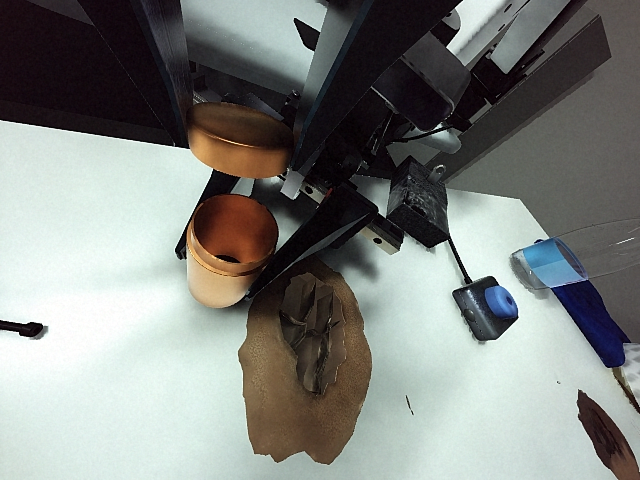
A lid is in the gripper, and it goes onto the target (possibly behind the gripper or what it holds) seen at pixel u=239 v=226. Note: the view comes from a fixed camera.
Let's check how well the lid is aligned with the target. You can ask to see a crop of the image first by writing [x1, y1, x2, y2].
[120, 40, 350, 270]
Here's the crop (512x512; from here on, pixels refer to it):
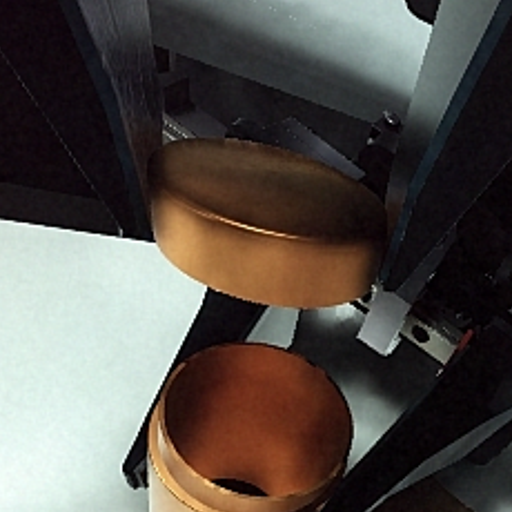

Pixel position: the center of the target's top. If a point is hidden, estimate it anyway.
(265, 415)

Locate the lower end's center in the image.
(274, 250)

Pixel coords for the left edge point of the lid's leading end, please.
(159, 220)

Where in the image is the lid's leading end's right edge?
(377, 276)

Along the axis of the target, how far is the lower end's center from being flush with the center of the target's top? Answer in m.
0.0151 m

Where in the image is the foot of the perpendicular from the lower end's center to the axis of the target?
(283, 361)

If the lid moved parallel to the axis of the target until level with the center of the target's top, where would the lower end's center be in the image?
(259, 312)

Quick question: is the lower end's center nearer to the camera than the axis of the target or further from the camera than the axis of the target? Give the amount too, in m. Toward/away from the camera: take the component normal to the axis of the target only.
further, 0.0214 m

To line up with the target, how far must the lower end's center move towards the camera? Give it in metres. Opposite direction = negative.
0.0214

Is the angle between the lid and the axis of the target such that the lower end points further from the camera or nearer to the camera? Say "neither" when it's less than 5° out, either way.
nearer

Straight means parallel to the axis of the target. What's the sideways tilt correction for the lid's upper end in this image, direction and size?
Right, 9°
